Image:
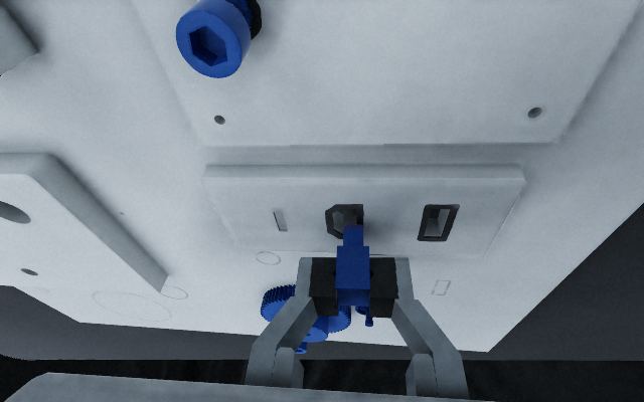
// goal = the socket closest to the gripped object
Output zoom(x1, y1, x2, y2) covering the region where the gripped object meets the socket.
zoom(280, 170, 430, 320)
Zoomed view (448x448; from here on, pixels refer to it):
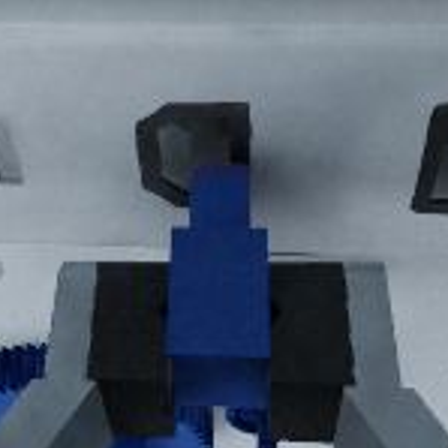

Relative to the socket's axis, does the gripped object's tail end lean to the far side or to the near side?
far side

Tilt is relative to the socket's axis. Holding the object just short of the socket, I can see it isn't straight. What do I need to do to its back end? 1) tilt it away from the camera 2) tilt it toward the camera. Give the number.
2

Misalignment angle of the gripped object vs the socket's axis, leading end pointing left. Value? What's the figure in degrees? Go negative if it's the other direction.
1

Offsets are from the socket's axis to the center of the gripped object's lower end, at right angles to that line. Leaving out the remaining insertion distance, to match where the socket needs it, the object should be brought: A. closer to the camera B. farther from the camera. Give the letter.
A

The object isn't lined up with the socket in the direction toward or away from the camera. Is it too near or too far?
Too far

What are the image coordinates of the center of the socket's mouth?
x=194, y=158

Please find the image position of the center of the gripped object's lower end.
x=221, y=193

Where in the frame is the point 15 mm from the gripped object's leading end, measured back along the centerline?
x=220, y=294

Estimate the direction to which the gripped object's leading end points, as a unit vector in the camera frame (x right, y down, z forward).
[0.07, -0.83, 0.56]

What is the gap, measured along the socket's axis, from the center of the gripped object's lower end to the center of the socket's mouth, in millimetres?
2.6

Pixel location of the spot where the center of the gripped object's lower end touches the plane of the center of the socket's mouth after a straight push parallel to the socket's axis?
x=221, y=178
